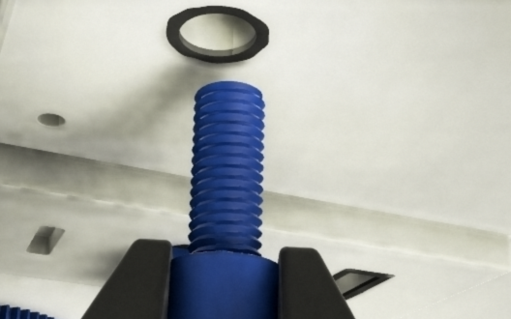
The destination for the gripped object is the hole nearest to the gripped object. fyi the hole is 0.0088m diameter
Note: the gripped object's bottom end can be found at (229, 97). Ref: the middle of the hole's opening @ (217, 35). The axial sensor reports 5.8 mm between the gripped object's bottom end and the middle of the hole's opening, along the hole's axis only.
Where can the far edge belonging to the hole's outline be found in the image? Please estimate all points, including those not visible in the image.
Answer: (217, 56)
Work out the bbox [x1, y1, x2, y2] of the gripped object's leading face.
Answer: [194, 81, 264, 112]
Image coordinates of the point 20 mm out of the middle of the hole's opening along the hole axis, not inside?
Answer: (211, 197)
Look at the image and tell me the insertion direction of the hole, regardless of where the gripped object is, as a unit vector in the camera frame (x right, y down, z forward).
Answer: [0.03, -0.94, 0.35]
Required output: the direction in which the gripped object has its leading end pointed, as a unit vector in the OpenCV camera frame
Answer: [0.04, -0.96, 0.29]
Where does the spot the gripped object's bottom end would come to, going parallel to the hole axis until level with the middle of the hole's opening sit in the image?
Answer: (231, 53)
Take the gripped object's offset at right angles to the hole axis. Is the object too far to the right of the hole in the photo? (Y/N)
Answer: Y
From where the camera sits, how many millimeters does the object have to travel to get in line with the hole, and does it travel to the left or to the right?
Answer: 1.6 mm, to the left
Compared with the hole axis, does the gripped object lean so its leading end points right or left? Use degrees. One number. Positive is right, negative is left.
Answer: 0
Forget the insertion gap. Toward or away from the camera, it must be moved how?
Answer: Toward the camera
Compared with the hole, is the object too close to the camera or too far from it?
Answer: Too far
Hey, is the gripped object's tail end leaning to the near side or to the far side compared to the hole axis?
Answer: Far side
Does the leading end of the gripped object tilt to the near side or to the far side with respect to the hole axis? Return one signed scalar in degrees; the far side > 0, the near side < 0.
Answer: -3
